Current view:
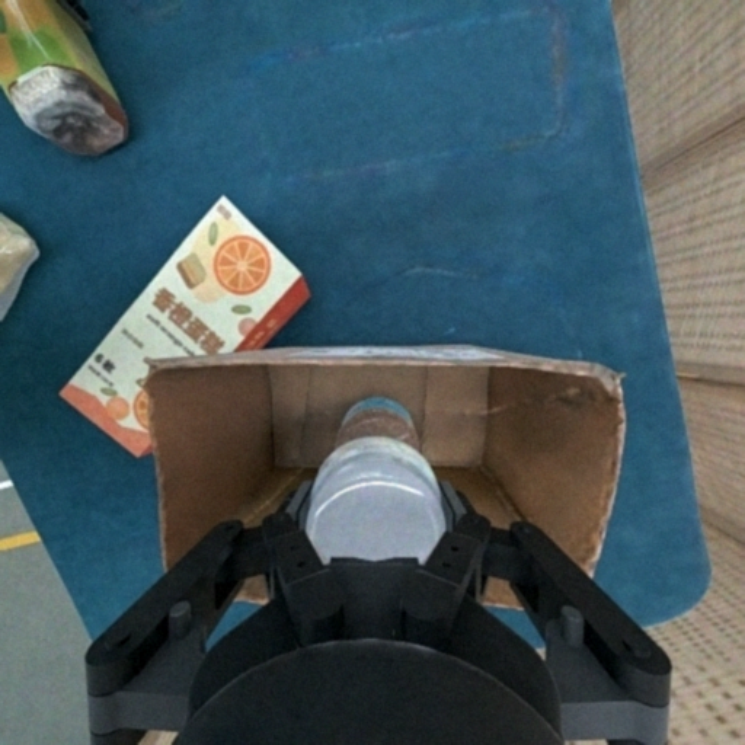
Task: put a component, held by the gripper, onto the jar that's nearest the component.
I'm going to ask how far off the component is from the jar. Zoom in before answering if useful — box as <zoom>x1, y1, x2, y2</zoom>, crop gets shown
<zoom>260, 380, 470, 590</zoom>
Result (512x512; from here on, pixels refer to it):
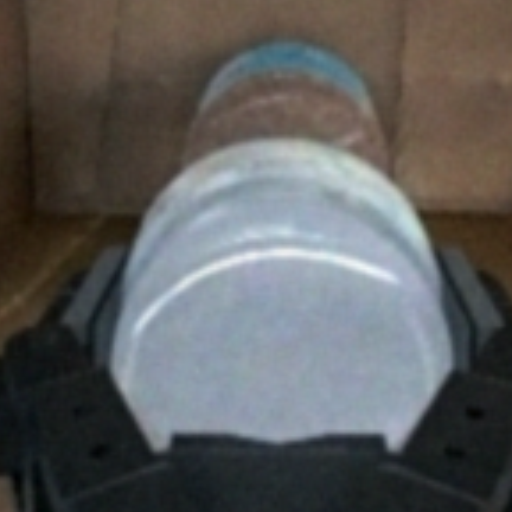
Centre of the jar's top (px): (285, 192)
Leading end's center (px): (281, 279)
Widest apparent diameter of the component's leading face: 299 px
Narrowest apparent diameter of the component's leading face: 274 px
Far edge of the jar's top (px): (283, 283)
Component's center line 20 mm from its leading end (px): (281, 334)
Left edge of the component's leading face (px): (132, 277)
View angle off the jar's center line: 24.3 degrees
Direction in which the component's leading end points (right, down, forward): [0.01, -0.16, 0.99]

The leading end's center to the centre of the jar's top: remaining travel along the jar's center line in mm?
Hard to tell from this far: roughly 41 to 65 mm. A closer look would help.
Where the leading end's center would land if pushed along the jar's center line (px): (283, 184)

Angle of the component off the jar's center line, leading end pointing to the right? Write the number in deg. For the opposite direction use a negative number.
-0.5

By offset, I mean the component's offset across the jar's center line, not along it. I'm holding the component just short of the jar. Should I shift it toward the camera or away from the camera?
I should shift it away from the camera.

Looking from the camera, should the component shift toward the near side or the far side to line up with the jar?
Far side
